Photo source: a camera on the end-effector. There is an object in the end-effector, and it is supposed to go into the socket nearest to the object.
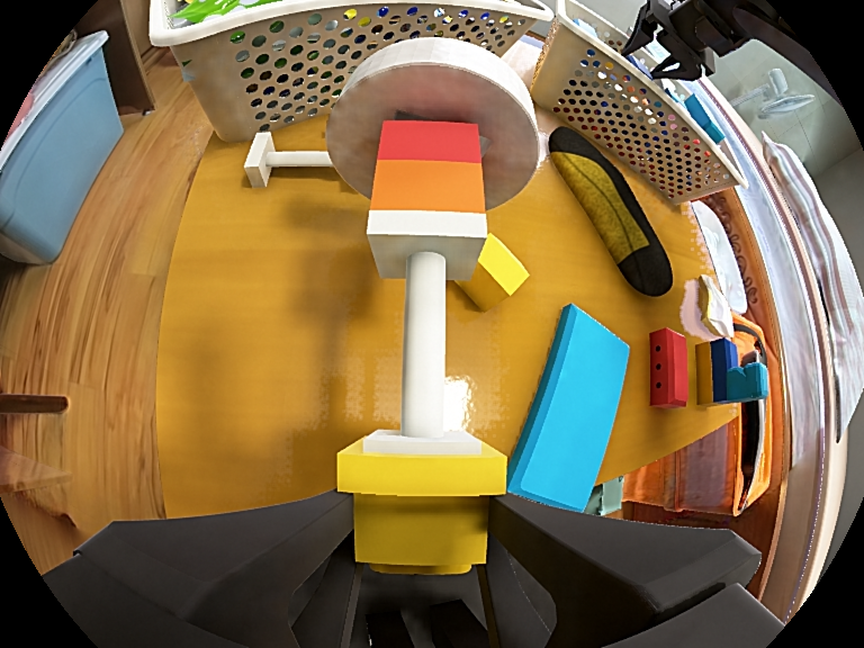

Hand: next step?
Tilt the object's tail end 5° left and 3° toward the camera, pivoting on its leading end. Roll it 16° clockwise, as seen from its tail end. Shift the object 6.5 mm away from the camera. Then slide it straight in.
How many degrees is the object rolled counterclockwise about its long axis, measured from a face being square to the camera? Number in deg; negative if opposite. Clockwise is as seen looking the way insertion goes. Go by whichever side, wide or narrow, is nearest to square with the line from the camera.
0
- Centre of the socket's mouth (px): (430, 156)
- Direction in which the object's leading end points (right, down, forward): [0.02, -0.97, 0.24]
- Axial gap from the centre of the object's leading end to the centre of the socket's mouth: 4.3 mm
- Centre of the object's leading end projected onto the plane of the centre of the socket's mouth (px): (430, 145)
